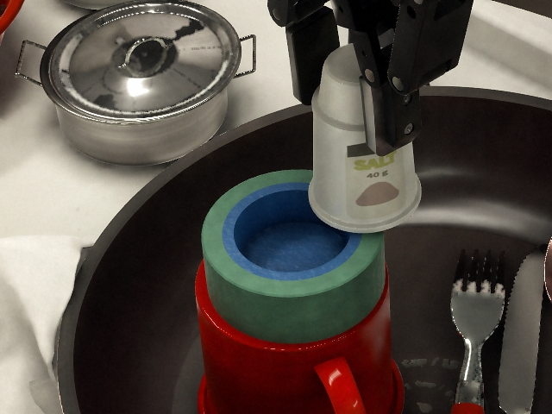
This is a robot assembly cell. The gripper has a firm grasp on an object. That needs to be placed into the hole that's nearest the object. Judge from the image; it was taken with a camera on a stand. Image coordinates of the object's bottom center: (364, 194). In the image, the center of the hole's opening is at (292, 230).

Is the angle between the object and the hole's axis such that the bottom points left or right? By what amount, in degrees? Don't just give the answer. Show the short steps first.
Bottom at (364, 194)
50 mm back along its center line: (360, 101)
If it were straight, that would be at (361, 102)
The difference has a component of 0.3 px left
At about 2.54 px/mm, that's 0.3 / 2.54 = 0.1 mm
Its back end leans asin(0.1 / 50) = 0° that way
Final answer: 0°
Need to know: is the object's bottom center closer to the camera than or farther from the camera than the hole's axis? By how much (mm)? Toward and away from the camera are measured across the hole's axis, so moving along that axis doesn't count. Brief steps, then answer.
Bottom at (364, 194), hole at (292, 230)
Gap along the axis ≈ 1.2 mm
Pushed straight in, it lands at (364, 196)
Its miss has a component of 29.0 px farther from the camera
Scale that way ≈ 1.69 px/mm
Offset = 29.0 / 1.69 = 17.2 mm
Final answer: 17.2 mm farther
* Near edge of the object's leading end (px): (368, 233)
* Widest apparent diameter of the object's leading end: 112 px
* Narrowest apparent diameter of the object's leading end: 76 px
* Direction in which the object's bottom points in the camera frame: [0.07, 0.73, 0.68]
